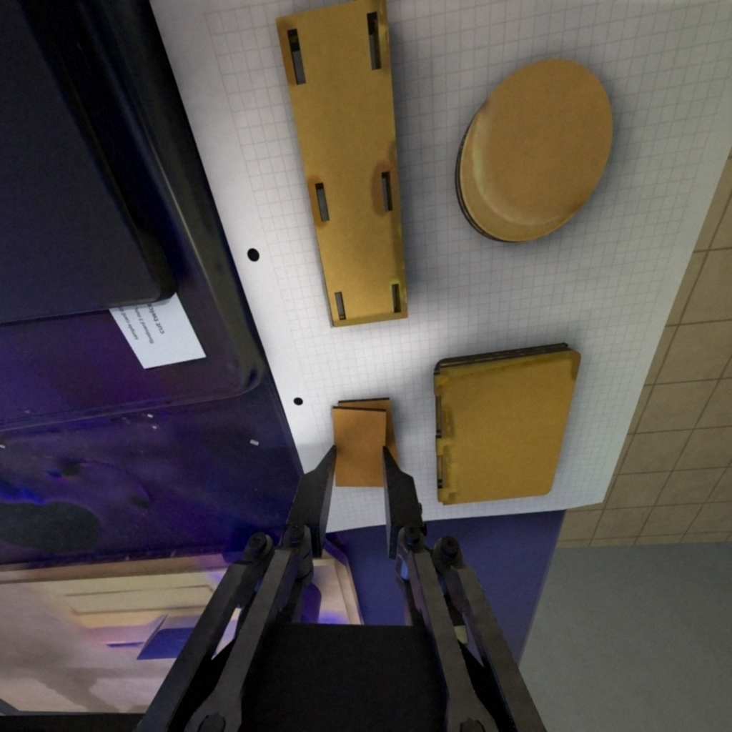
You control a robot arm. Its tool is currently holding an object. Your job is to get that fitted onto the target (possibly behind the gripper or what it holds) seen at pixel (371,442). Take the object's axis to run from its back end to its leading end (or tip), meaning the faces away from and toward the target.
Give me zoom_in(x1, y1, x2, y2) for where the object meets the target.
zoom_in(290, 360, 440, 510)
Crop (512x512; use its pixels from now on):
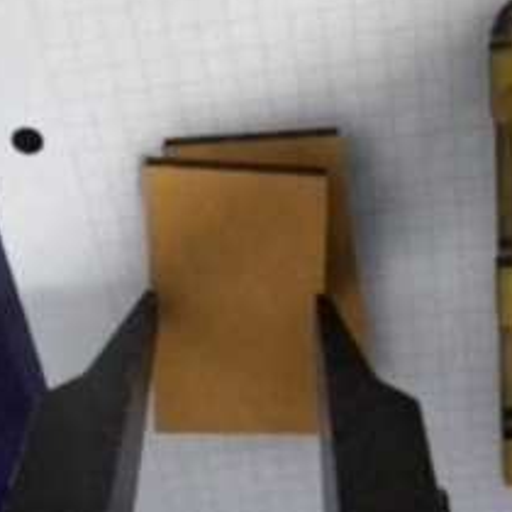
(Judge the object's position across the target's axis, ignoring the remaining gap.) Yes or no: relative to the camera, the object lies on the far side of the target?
Yes
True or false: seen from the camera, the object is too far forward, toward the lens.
False
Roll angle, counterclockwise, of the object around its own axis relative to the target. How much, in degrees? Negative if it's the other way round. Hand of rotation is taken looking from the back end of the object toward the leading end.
-8.3
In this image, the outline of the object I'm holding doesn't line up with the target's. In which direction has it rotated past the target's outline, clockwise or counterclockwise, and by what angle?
Clockwise, 8.3°.
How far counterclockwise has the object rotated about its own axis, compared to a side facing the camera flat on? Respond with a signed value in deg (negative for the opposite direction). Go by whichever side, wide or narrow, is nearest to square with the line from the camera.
1.2
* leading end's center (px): (239, 301)
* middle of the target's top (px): (275, 281)
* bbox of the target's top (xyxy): [160, 129, 374, 410]
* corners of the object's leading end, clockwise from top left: (146, 156), (336, 161), (317, 424), (156, 419)
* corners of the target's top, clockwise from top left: (160, 148), (350, 129), (374, 397), (212, 410)
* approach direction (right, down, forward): [0.01, -0.41, 0.91]
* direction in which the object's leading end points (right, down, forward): [0.01, -0.41, 0.91]
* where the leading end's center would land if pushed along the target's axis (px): (239, 297)
